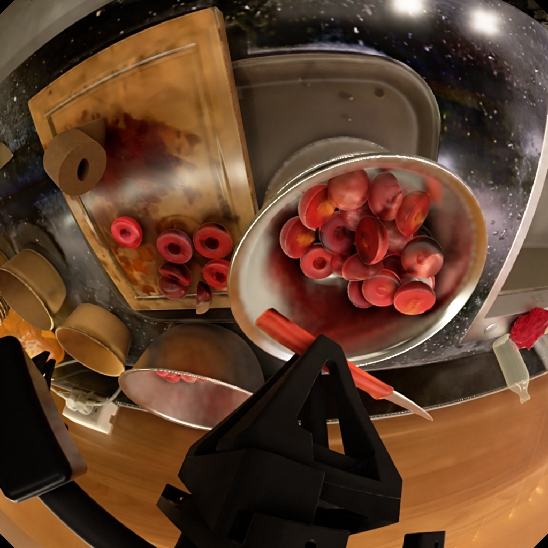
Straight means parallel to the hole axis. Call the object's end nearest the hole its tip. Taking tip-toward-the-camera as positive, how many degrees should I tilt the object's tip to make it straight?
-10 degrees

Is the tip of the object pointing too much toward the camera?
Yes

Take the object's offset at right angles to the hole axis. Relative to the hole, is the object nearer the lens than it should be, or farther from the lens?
Farther

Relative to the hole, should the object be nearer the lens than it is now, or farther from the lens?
Nearer

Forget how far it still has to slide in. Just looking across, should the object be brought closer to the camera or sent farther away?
closer
